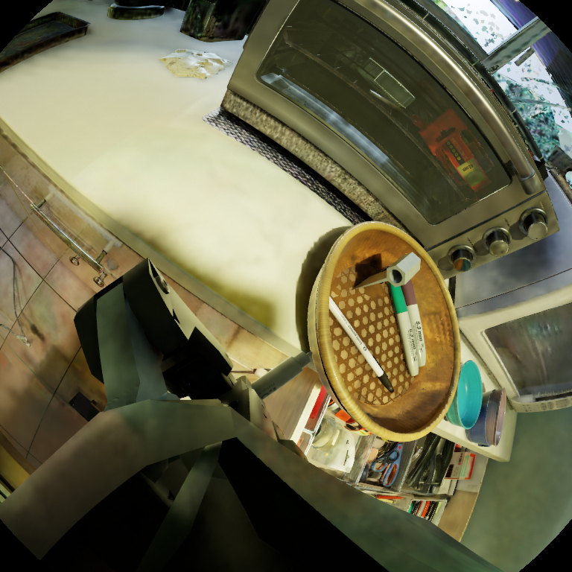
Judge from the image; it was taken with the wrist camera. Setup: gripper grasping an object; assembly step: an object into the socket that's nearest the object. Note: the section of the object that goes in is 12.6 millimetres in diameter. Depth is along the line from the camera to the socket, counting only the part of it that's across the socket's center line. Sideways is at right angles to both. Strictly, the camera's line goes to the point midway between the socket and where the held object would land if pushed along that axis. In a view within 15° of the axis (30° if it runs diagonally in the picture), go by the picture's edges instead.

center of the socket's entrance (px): [395, 276]
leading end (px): [312, 352]
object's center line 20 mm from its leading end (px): [287, 369]
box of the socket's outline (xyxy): [389, 269, 402, 283]
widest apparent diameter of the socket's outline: 15 px
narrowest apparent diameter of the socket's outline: 12 px
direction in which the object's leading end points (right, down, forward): [0.79, -0.45, 0.41]
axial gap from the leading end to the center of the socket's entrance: 129.4 mm
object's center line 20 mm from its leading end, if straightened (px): [289, 369]
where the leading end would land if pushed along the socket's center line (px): [402, 276]

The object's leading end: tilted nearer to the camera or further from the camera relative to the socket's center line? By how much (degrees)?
nearer, 8°

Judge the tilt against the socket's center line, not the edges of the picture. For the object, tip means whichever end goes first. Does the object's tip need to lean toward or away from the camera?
It needs to lean away from the camera.

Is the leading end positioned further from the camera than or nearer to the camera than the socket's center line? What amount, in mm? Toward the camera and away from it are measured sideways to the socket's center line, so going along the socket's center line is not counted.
nearer, 6.1 mm

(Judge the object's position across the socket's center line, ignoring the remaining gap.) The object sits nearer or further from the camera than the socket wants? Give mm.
Nearer, 6.1 mm.
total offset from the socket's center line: 7.4 mm
